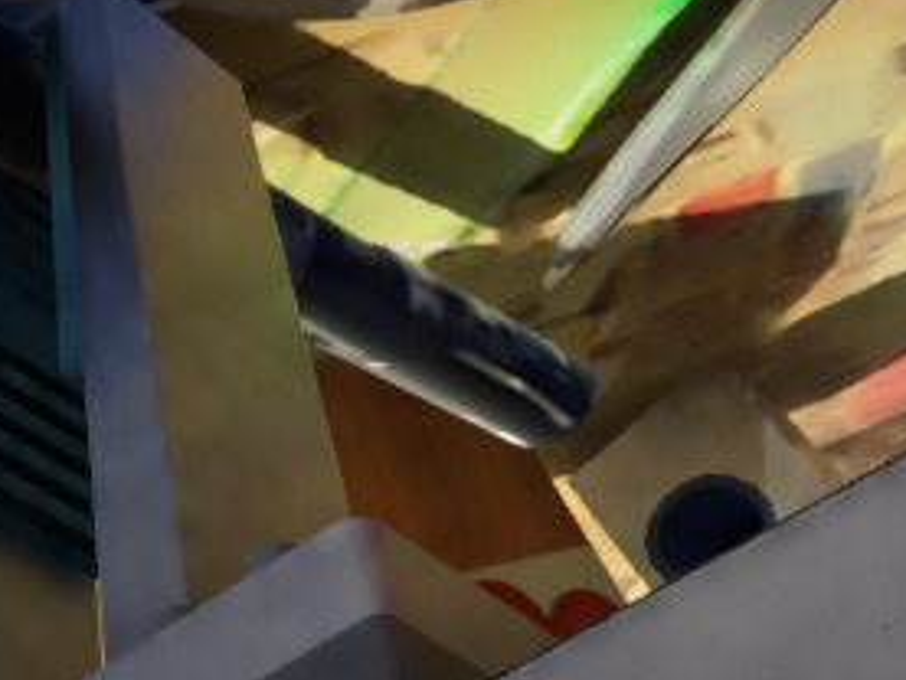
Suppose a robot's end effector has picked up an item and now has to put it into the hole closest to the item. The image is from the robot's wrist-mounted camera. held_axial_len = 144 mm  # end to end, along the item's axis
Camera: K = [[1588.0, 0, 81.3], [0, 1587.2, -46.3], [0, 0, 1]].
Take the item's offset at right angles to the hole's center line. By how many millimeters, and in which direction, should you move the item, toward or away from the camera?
3 mm away from the camera
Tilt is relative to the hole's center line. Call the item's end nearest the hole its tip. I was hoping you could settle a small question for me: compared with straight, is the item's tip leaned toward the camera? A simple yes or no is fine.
Yes
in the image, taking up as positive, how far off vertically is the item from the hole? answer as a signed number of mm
+6 mm
